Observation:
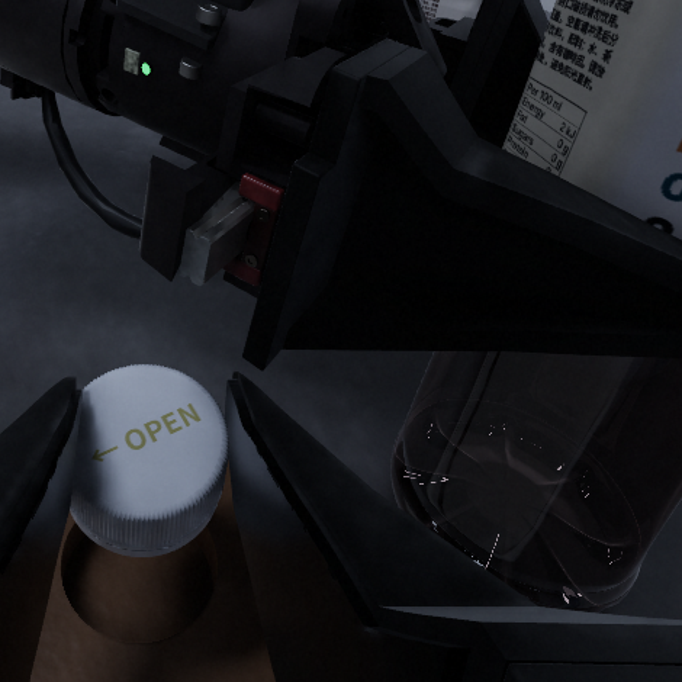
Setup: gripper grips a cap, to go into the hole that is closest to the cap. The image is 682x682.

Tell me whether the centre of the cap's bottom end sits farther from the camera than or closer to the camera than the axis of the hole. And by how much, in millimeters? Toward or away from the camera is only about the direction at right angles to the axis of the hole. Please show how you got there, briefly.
Lower end at (143, 474), hole at (139, 558)
Gap along the axis ≈ 25.6 mm
Pushed straight in, it lands at (137, 553)
Its miss has a component of 4.6 px farther from the camera
Scale that way ≈ 4.63 px/mm
Offset = 4.6 / 4.63 = 1.0 mm
So: 1.0 mm farther
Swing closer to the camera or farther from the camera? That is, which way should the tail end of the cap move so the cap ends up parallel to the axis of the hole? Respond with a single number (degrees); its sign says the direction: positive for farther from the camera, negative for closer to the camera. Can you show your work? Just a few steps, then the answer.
Lower end at (143, 474)
10 mm back along its center line: (144, 447)
If it were straight, that would be at (145, 438)
The difference has a component of 8.7 px closer to the camera
At about 4.52 px/mm, that's 8.7 / 4.52 = 1.9 mm
Its tail end leans asin(1.9 / 10) = 11° that way, so its lower end points farther from the camera
So: 11
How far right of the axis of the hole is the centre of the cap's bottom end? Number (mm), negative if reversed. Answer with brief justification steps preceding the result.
Lower end at (143, 474), hole at (139, 558)
Gap along the axis ≈ 25.6 mm
Pushed straight in, it lands at (137, 553)
Its miss has a component of 2.5 px left
Scale that way ≈ 4.77 px/mm
Offset = 2.5 / 4.77 = 0.5 mm
So: -0.5
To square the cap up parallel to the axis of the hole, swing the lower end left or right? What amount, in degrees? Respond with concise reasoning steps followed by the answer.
Lower end at (143, 474)
10 mm back along its center line: (144, 447)
If it were straight, that would be at (145, 438)
The difference has a component of 0.5 px left
At about 5.53 px/mm, that's 0.5 / 5.53 = 0.1 mm
Its tail end leans asin(0.1 / 10) = 1° that way, so its lower end points right
So: 1° left
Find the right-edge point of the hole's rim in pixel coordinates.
(217, 563)
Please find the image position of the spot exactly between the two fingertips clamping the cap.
(145, 406)
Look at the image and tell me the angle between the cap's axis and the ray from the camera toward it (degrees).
26
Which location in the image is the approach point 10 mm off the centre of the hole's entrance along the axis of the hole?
(142, 529)
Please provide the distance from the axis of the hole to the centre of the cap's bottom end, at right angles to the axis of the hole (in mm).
1.1
